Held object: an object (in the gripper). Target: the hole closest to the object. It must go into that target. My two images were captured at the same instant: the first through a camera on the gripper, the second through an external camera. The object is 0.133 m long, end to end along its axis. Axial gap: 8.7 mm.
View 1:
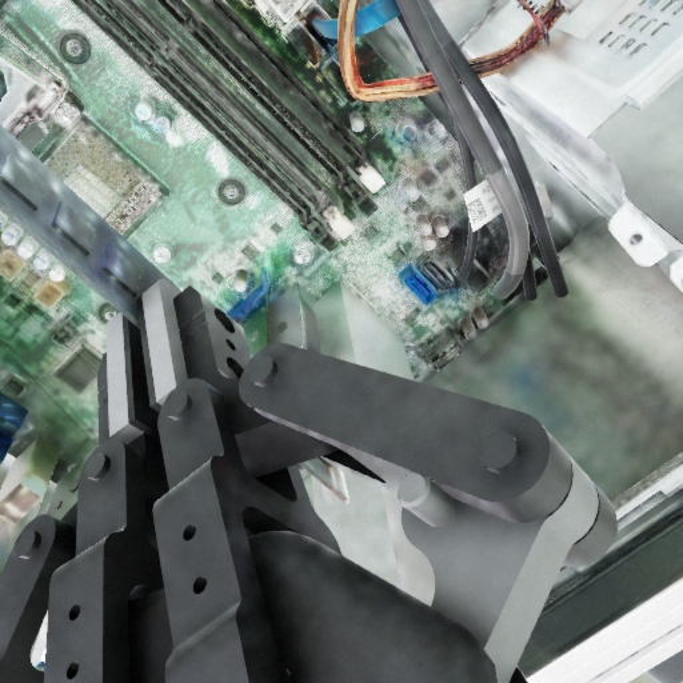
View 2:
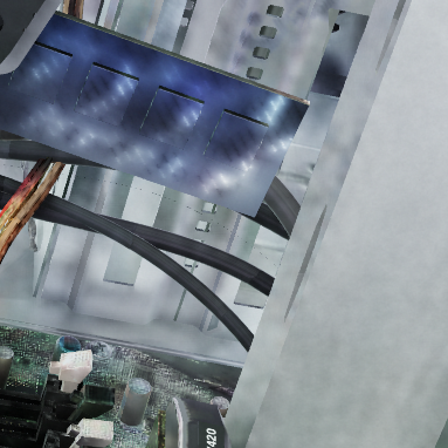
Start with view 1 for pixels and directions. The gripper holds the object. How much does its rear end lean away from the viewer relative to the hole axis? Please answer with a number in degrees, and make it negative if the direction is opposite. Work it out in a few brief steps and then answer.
If it were straight, the object would be seen about 61° from end-on
It's seen about 53° from end-on
Its rear end leans 61 - 53 = 8° toward the viewer, so its leading end points away from the viewer
Answer: -8

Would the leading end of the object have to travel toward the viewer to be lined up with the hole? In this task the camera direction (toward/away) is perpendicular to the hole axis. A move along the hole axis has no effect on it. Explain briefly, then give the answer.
View 1: leading end at [339, 464], hole at [326, 472]
View 2: leading end at [281, 160], hole at [305, 263]
Let g be the gap along the axis, d the offset away from view 1's camera, and s the offset downward in view 1
s ≈ -4.1 mm
In view 1 it looks -1.6 mm out along the axis: 0.87 g + 0.48 d = -1.6
In view 2 it looks -19.4 mm across the axis (down is positive): 0.98 d + 0.22 s = -19.4
Solving: g = 8.6 mm, d = -18.9 mm
Answer: No
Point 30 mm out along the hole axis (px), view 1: [254, 416]
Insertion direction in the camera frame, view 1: [0.68, 0.61, 0.40]
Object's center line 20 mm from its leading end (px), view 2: [187, 127]
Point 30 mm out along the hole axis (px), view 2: [159, 236]
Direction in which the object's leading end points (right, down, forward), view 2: [0.93, 0.32, 0.21]
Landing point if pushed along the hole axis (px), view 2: [323, 168]
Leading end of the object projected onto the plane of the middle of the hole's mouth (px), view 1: [360, 481]
